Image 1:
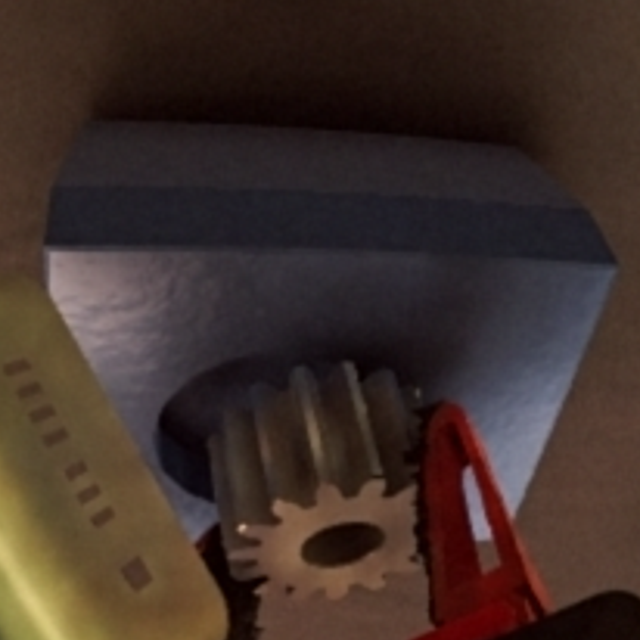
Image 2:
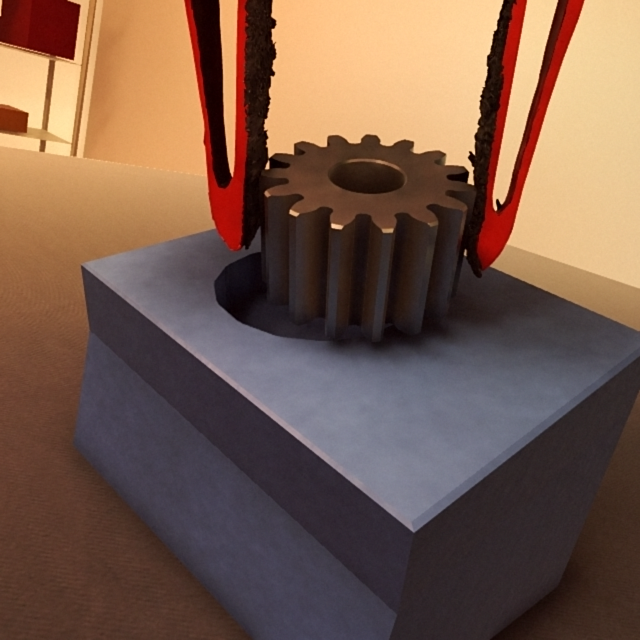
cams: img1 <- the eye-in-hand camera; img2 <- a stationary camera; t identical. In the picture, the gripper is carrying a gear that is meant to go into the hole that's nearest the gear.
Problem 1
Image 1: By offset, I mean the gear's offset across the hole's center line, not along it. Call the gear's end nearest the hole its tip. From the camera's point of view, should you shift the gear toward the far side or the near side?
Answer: The far side
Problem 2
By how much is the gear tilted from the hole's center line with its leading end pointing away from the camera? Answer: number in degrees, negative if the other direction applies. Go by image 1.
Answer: -7
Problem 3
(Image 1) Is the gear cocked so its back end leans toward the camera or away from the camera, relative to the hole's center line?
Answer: away
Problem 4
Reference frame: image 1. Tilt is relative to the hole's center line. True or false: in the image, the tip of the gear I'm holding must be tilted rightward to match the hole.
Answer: True
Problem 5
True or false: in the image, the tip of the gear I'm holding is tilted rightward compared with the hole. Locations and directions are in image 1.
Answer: False
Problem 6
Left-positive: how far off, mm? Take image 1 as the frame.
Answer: -10 mm
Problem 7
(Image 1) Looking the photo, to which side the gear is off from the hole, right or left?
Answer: Right
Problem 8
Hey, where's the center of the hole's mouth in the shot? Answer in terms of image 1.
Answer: (266, 437)
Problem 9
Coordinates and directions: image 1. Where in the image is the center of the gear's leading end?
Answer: (317, 433)
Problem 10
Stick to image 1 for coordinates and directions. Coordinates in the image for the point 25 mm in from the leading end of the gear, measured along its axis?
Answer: (342, 544)
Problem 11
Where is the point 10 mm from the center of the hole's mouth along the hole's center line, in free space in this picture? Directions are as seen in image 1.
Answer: (271, 475)
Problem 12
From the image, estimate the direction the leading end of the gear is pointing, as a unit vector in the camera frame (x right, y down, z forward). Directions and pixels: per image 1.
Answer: [-0.20, -0.84, 0.51]
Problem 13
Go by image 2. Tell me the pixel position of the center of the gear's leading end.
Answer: (358, 281)
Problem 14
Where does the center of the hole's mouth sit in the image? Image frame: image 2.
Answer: (312, 287)
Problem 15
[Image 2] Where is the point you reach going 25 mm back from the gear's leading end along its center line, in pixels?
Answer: (367, 176)
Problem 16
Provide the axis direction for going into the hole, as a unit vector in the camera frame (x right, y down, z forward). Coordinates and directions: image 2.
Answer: [-0.07, 0.86, 0.51]
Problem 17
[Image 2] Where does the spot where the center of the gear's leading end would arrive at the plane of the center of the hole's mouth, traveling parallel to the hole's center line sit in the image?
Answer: (357, 296)
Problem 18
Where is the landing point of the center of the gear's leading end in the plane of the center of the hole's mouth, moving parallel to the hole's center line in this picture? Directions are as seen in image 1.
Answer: (314, 418)
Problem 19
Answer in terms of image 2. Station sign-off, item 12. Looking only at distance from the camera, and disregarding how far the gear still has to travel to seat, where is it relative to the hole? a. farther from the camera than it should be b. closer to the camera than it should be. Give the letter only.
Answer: b
